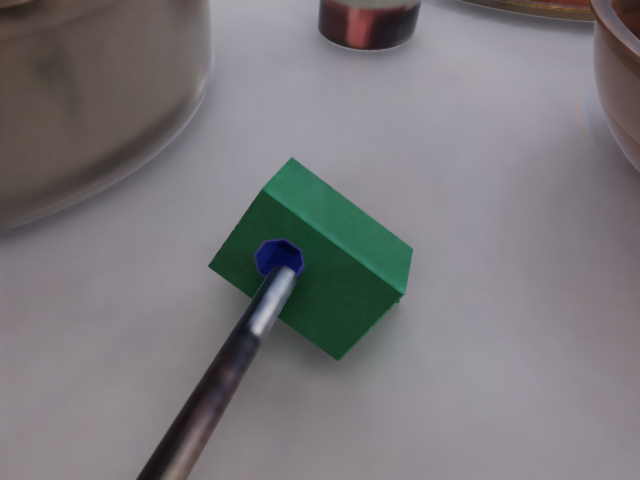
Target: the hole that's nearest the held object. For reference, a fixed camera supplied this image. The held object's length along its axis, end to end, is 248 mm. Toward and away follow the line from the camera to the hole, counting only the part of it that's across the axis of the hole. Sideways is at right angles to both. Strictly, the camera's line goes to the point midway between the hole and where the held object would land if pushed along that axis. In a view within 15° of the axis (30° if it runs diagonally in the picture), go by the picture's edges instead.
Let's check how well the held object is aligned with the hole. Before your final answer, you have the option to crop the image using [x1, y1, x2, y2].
[230, 220, 350, 340]
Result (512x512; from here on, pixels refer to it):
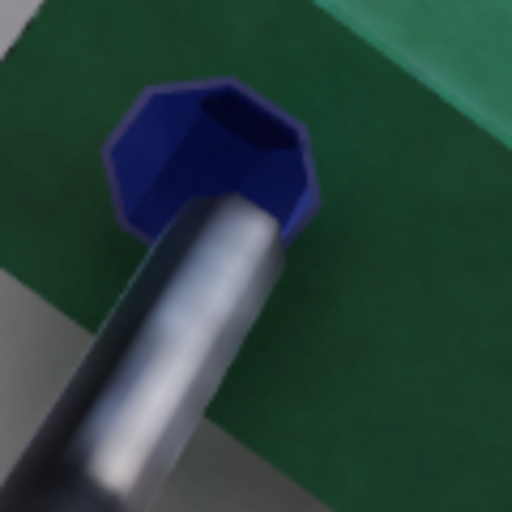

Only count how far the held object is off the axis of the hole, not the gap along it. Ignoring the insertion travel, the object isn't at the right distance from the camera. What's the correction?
Bring it closer to the camera.

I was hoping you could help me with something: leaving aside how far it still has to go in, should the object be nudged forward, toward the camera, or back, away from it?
forward

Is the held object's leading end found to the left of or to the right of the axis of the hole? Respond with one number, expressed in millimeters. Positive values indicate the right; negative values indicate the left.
3.0

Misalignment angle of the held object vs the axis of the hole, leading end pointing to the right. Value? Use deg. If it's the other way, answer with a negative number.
0

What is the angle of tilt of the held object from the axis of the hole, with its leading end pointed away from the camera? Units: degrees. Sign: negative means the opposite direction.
-1

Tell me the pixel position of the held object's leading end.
(226, 244)

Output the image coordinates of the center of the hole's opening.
(210, 177)

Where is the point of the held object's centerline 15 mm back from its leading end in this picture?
(149, 372)

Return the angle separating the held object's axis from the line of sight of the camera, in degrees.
34

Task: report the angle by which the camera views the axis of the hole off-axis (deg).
32

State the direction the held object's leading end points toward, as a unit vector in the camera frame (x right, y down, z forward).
[0.24, -0.43, 0.87]

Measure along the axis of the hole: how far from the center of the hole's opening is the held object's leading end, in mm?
1.2 mm

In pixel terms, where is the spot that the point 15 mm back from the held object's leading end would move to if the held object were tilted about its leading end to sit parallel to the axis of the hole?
(152, 369)

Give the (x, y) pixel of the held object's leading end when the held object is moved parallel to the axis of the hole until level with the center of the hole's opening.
(231, 235)
